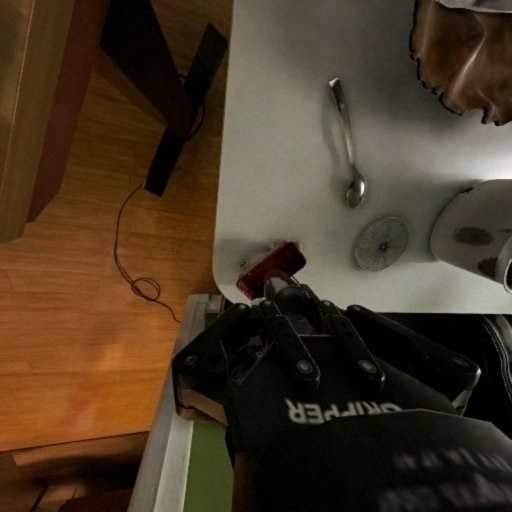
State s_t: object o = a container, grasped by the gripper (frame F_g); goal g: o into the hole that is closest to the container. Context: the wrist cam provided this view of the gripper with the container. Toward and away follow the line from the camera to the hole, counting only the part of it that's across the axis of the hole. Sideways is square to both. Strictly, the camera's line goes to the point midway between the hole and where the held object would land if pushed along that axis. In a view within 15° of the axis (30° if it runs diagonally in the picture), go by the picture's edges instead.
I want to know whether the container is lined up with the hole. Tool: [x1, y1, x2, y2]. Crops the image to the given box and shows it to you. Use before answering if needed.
[190, 210, 360, 380]
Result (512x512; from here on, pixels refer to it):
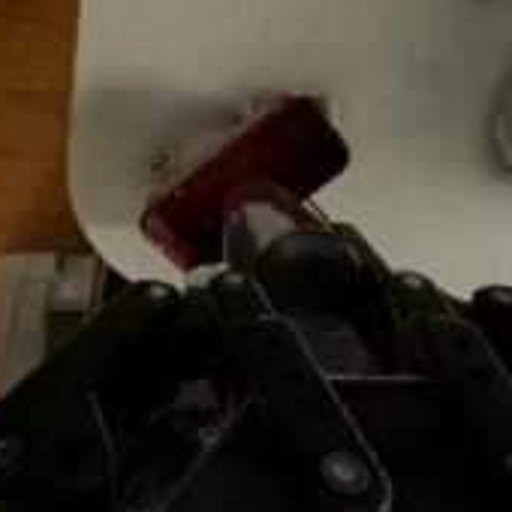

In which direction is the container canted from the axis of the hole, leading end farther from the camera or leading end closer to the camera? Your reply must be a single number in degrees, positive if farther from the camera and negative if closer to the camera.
20

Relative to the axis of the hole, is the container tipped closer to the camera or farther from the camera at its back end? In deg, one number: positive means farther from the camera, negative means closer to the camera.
-20
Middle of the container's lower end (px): [256, 212]
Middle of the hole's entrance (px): [246, 192]
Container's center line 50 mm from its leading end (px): [282, 248]
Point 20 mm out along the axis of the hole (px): [258, 215]
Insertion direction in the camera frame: [-0.18, -0.41, 0.90]
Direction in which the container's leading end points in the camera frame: [-0.06, -0.09, 0.99]
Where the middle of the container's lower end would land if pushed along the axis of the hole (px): [246, 192]
